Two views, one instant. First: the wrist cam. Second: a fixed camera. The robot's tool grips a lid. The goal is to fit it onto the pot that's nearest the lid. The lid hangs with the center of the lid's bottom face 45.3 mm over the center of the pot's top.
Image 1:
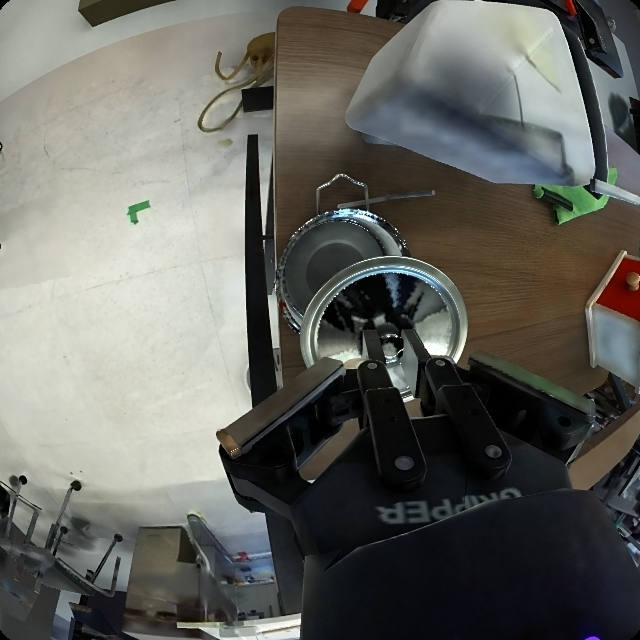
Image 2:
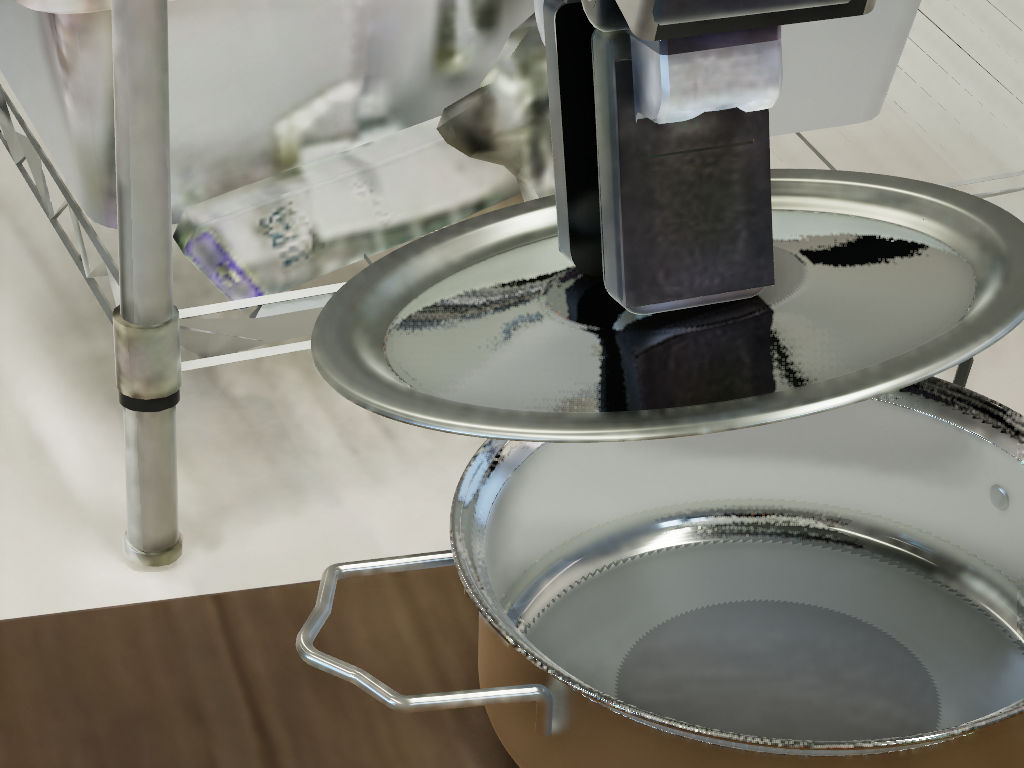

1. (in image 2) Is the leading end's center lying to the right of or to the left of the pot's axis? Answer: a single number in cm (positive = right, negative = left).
-1.8

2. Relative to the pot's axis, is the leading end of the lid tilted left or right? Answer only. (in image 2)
Right

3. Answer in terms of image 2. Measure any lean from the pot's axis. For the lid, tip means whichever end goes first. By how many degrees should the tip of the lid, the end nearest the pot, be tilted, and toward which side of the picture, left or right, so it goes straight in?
10° to the left

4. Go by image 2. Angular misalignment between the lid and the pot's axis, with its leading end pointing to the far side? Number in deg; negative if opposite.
-11

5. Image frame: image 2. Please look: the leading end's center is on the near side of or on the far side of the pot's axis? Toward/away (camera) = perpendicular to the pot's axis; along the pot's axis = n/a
Near side

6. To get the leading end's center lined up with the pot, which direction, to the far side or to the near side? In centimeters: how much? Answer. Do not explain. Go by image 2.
1.6 cm to the far side
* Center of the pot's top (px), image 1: (349, 282)
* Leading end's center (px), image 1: (386, 338)
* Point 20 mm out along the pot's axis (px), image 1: (358, 290)
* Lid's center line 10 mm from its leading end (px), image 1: (389, 347)
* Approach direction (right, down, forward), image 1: [-0.21, -0.33, 0.92]
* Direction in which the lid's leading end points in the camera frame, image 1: [0.02, -0.44, 0.90]
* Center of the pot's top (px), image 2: (792, 530)
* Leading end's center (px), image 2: (678, 312)
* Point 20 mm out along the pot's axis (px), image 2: (803, 414)
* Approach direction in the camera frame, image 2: [-0.03, 0.84, 0.54]
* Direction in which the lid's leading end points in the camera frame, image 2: [0.13, 0.93, 0.36]
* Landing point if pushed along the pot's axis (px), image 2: (659, 586)
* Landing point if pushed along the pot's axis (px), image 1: (360, 314)
